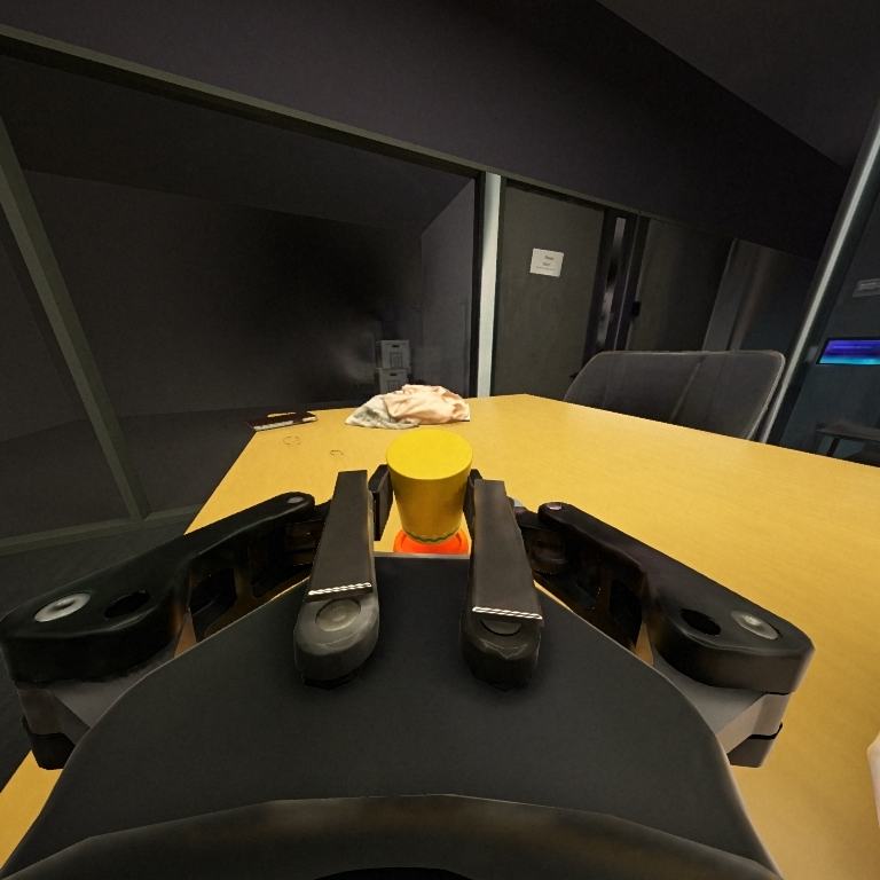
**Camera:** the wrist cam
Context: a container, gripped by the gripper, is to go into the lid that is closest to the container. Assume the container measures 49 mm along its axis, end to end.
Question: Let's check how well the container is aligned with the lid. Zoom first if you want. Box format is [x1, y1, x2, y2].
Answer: [290, 410, 570, 690]
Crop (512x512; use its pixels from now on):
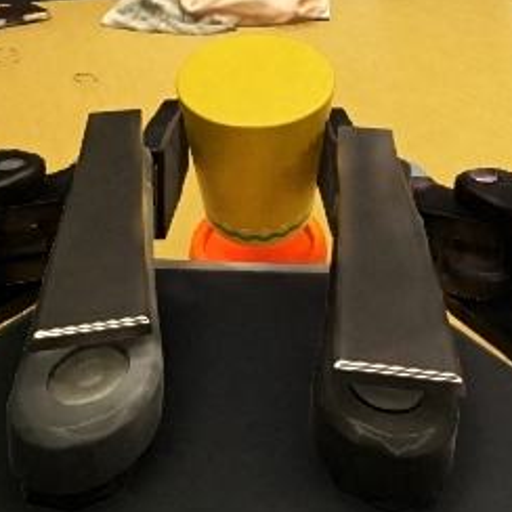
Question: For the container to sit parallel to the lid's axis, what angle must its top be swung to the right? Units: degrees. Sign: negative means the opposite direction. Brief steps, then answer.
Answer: Leading end at (259, 201)
30 mm back along its center line: (257, 129)
If it were straight, that would be at (257, 115)
The difference has a component of 0.7 px to the left
At about 3.44 px/mm, that's 0.7 / 3.44 = 0.2 mm
Its top leans asin(0.2 / 30) = 0° that way
Answer: 0
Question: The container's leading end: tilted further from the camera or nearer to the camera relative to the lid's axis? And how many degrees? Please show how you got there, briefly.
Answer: If it were straight, the container would be seen about 55° from end-on
It's seen about 41° from end-on
Its top leans 55 - 41 = 14° nearer to the camera, so its leading end points further from the camera
Answer: 14 deg further
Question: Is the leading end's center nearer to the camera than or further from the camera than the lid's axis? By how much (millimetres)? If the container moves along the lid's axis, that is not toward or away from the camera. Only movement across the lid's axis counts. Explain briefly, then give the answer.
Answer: Leading end at (259, 201), lid at (258, 237)
Gap along the axis ≈ 24.0 mm
Pushed straight in, it lands at (260, 263)
Its miss has a component of 26.1 px nearer to the camera
Scale that way ≈ 1.98 px/mm
Offset = 26.1 / 1.98 = 13.2 mm
Answer: 13.2 mm nearer
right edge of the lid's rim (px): (313, 236)
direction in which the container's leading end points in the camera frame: [0.00, 0.84, 0.54]
